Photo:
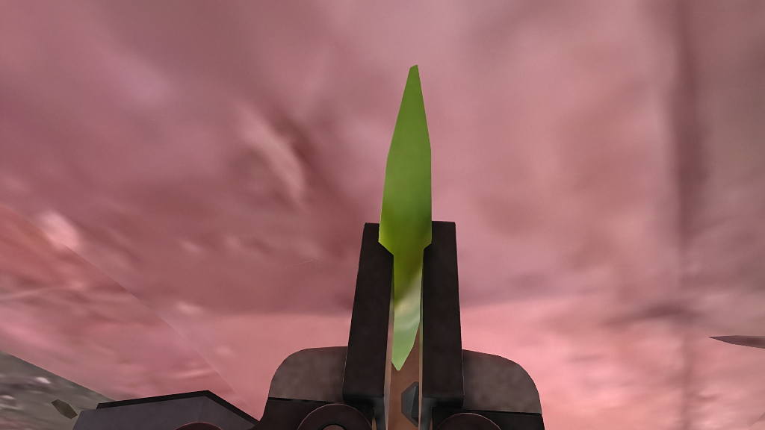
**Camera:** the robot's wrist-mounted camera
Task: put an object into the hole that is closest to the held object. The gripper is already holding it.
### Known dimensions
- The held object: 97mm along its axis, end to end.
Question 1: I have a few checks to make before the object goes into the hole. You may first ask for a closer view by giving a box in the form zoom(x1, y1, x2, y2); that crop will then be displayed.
zoom(320, 260, 490, 430)
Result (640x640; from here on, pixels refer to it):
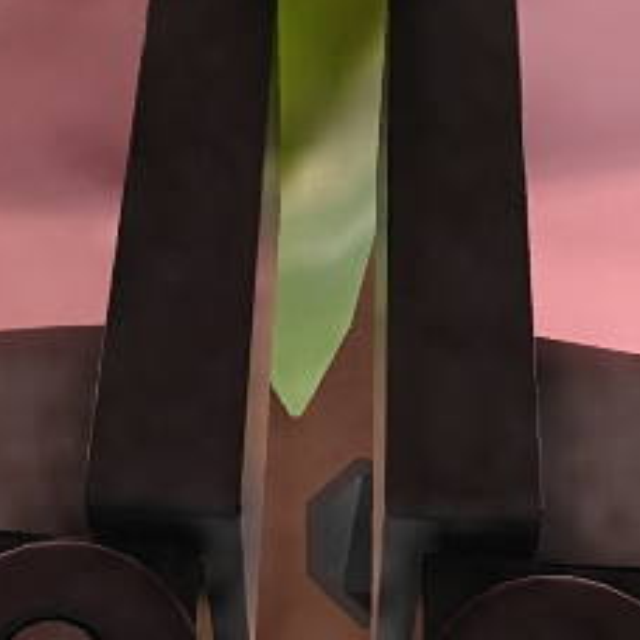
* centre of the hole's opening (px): (389, 541)
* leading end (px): (295, 412)
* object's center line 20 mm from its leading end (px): (301, 281)
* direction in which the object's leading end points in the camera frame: [0.00, 0.69, 0.72]
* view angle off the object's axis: 26°
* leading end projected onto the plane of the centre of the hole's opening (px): (286, 496)
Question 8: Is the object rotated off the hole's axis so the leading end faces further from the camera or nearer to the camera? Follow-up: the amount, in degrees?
2° nearer
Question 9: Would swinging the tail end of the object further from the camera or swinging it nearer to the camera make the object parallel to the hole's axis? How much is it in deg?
2° nearer
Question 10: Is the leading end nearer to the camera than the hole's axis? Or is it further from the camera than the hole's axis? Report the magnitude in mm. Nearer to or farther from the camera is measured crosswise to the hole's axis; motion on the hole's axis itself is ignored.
2.0 mm further
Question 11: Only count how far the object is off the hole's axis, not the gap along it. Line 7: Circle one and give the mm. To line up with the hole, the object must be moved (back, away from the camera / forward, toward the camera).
Forward, toward the camera, 2.0 mm
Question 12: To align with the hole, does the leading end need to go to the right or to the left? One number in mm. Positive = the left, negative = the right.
-9.1
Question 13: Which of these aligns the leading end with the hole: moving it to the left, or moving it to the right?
right
